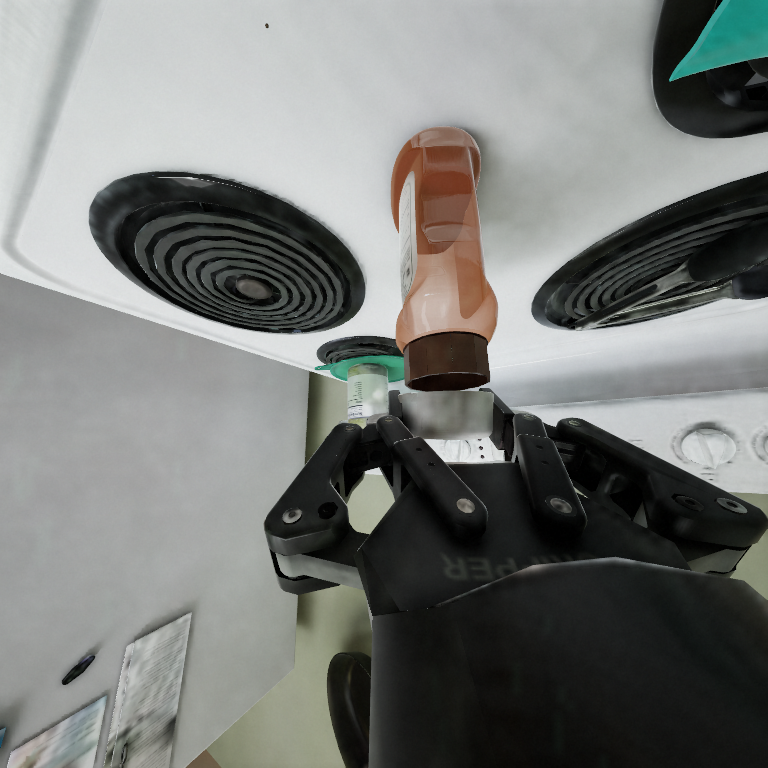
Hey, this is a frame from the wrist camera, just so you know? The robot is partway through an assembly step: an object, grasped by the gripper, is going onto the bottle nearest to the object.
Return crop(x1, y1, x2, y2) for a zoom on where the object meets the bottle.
crop(380, 310, 530, 460)
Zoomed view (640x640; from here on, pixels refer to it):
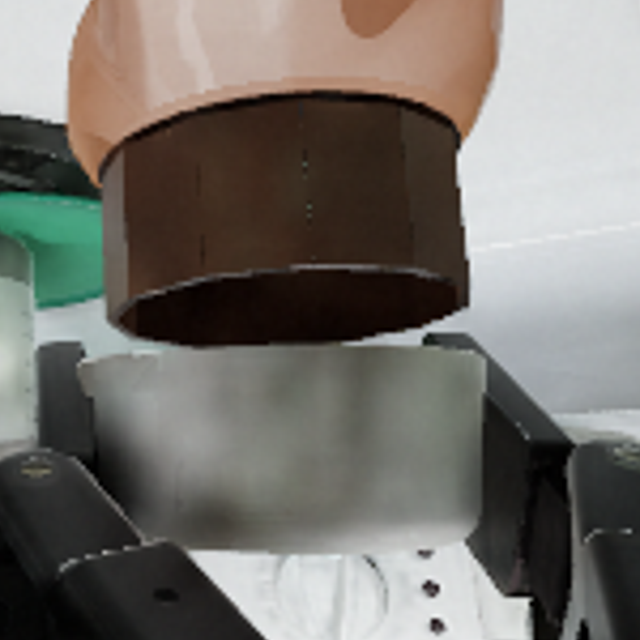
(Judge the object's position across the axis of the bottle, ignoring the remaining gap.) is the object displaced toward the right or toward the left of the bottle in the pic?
toward the left
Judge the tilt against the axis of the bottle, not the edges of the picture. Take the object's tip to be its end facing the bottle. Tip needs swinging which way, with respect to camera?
Away from the camera.
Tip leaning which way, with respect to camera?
Toward the camera.
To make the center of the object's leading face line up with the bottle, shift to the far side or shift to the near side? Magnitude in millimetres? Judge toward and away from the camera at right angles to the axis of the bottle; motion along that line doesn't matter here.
Unclear from this view: somewhere between 13.0 mm to the near side and 1.0 mm to the near side. A closer look or another angle would help.
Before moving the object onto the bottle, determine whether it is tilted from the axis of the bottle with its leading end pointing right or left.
right
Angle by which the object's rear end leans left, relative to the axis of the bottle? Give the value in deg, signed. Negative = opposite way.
+2
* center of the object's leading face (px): (272, 361)
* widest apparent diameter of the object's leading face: 408 px
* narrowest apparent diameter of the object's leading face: 29 px
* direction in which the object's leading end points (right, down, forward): [0.00, -0.99, 0.12]
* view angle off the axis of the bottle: 77 deg
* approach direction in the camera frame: [-0.01, -0.97, 0.24]
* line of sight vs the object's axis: 86 deg
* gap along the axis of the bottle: 5.2 mm
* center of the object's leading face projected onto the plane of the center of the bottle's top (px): (269, 324)
